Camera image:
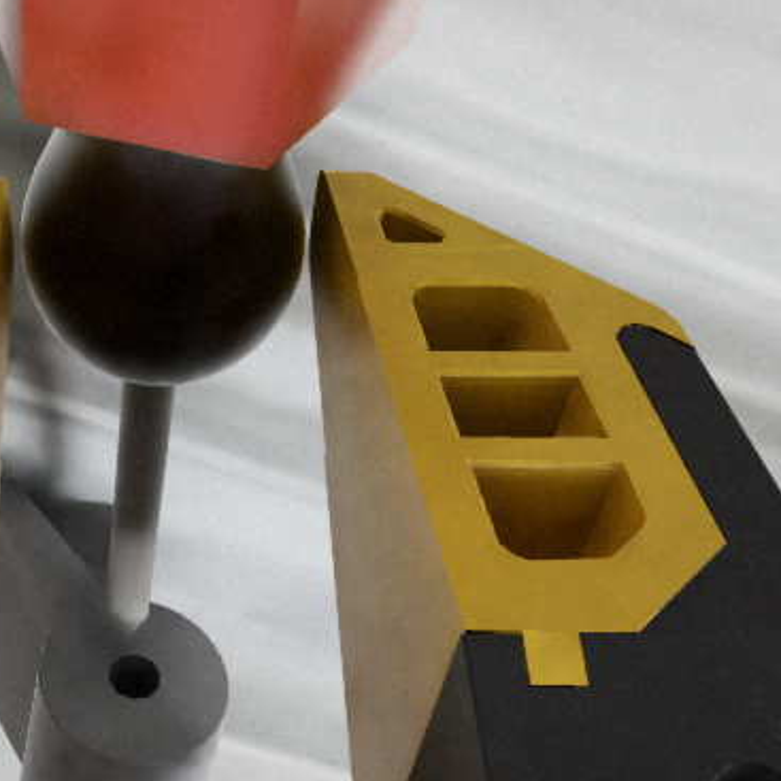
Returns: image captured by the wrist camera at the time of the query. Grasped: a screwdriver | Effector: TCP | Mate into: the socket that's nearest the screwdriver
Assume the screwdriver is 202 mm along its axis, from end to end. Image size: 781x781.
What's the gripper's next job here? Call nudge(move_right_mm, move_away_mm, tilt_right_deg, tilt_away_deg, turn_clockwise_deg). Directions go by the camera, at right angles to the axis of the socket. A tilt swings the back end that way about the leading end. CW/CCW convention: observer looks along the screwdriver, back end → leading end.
nudge(2.9, -6.2, 2, 16, 0)
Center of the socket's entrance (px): [134, 676]
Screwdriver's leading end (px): [125, 624]
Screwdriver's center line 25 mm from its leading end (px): [134, 550]
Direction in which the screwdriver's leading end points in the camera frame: [-0.04, 0.66, 0.75]
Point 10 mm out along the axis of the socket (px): [144, 632]
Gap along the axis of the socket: 2.9 mm
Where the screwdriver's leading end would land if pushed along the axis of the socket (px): [122, 637]
